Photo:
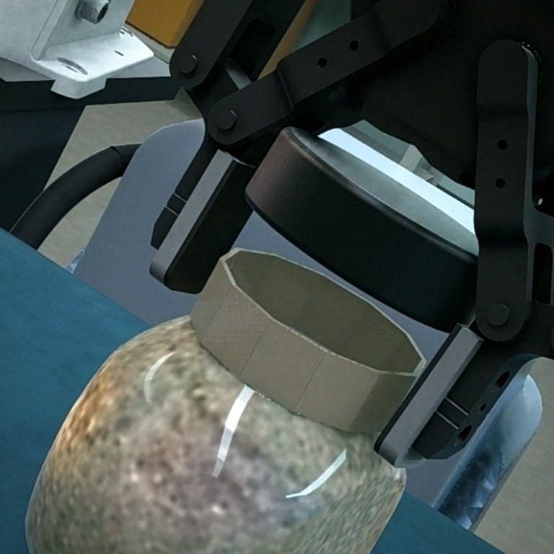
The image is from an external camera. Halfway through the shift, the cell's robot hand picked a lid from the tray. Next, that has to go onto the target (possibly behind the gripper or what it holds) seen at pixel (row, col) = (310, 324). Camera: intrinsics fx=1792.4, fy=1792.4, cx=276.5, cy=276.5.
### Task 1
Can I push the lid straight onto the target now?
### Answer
Not yet. Swing the lid's back end 3° left and 7° to the near side, pivoting on its bottom. Then slide it straight on.
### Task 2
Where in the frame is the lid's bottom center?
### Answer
x=353, y=263
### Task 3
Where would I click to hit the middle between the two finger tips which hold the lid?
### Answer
x=278, y=372
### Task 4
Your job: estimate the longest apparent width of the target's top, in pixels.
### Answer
231 px
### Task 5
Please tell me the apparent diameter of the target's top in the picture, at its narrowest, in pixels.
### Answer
66 px
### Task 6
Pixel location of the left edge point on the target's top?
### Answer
x=223, y=253
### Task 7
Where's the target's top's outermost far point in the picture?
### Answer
x=339, y=283
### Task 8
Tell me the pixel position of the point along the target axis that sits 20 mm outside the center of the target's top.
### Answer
x=362, y=243
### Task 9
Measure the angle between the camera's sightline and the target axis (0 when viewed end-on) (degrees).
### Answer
73°
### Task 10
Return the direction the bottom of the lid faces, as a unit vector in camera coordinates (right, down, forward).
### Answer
[-0.53, 0.83, 0.17]
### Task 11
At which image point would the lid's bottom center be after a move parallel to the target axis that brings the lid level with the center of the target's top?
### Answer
x=326, y=311
